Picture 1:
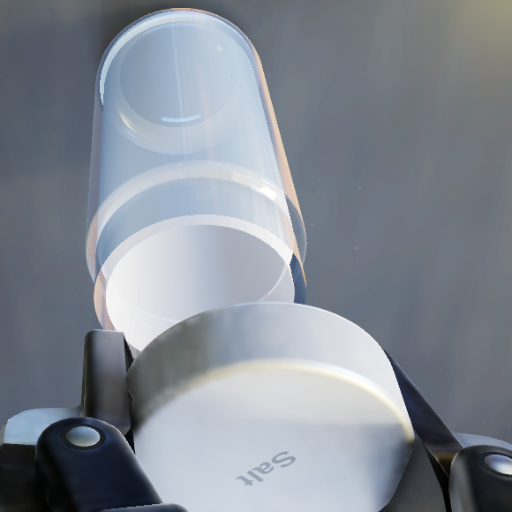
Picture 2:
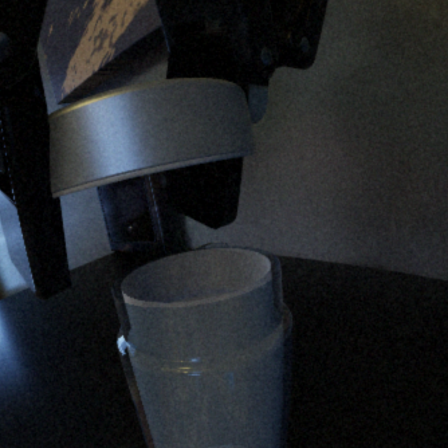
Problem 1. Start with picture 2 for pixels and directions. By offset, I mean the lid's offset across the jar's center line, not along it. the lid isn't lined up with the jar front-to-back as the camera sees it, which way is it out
forward, toward the camera
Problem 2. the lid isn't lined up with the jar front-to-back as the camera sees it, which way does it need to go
back, away from the camera
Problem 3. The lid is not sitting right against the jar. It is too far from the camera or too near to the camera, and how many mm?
Too near to the camera, by 4.7 mm.
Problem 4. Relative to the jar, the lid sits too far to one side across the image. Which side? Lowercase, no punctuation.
left
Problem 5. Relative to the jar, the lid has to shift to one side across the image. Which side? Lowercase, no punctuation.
right
